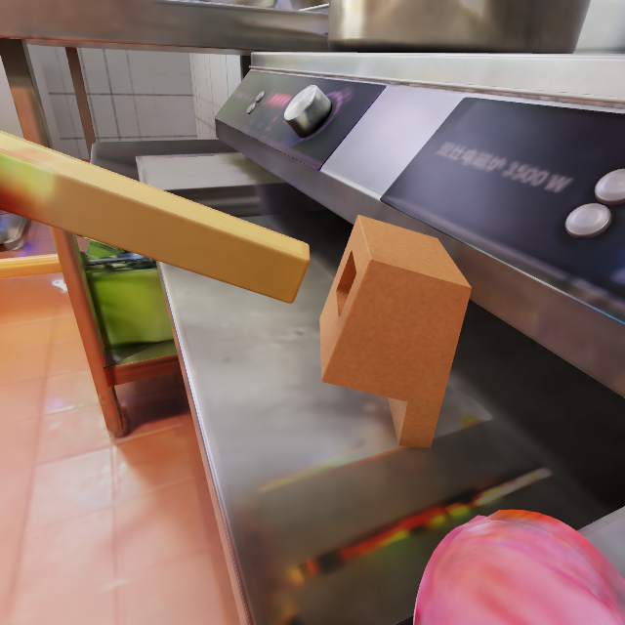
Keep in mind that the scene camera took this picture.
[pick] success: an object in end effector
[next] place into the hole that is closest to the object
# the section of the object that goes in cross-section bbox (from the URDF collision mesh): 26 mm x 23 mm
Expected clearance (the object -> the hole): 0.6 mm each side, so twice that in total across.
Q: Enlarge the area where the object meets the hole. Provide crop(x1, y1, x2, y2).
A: crop(90, 150, 380, 440)
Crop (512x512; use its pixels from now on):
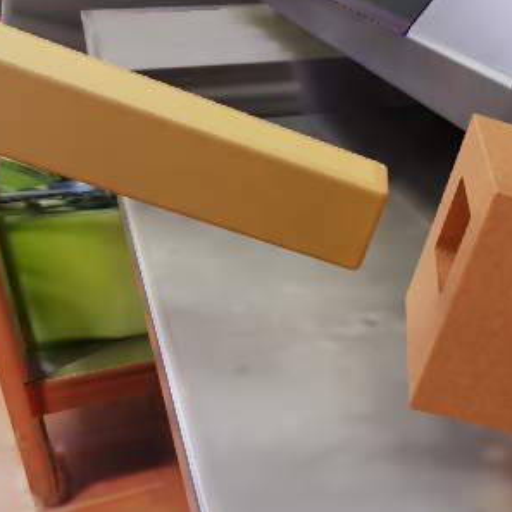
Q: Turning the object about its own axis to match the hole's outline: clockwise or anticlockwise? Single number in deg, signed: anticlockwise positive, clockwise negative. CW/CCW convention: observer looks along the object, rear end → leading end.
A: -5.0
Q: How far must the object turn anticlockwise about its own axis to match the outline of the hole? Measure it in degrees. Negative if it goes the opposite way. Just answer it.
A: -5.0
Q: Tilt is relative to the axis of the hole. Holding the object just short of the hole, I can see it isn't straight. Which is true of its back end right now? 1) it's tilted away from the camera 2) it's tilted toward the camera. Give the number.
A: 2
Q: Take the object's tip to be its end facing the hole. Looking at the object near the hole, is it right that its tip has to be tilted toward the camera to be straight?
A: Yes
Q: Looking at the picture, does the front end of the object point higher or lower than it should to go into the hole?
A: lower
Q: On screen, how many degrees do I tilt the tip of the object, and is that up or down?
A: 3.9°, up
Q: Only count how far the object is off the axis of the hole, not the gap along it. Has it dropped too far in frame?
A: Yes
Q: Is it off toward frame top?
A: No
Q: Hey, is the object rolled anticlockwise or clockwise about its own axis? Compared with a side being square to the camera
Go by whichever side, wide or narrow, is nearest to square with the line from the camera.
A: Clockwise
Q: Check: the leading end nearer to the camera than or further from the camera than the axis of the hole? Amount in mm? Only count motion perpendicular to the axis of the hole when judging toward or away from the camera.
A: Unclear from this view: probably between 4 mm nearer and 6 mm further. I'd look again from closer, or from another side.
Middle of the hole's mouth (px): (451, 234)
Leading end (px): (375, 217)
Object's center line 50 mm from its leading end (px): (189, 153)
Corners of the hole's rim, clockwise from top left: (462, 173), (471, 217), (439, 297), (434, 248)
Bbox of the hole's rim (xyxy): [434, 173, 471, 297]
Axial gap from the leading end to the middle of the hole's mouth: 21 mm
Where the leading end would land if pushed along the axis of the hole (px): (449, 238)
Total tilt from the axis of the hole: 4.5 degrees
